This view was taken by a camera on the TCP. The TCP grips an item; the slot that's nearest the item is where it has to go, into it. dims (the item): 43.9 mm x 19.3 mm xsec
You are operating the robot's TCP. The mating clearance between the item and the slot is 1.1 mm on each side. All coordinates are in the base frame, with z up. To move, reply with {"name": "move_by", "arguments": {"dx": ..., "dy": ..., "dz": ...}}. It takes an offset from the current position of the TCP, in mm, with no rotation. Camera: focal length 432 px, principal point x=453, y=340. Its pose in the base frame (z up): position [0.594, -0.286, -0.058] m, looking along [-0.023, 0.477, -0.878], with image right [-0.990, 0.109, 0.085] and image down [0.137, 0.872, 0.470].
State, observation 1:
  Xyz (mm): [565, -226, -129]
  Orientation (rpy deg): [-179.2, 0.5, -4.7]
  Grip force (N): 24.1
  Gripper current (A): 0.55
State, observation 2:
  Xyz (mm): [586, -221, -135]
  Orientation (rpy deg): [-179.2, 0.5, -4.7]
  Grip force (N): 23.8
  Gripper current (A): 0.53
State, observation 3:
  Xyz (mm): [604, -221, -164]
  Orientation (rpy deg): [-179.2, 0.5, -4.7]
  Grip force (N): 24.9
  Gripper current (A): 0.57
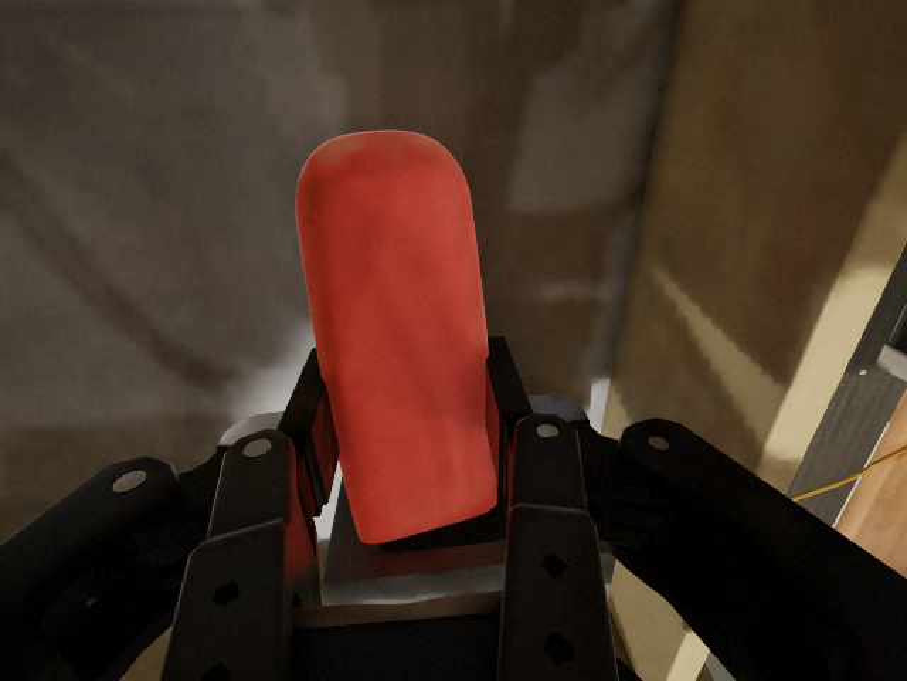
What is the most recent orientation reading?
[-179.2, 0.5, -4.7]
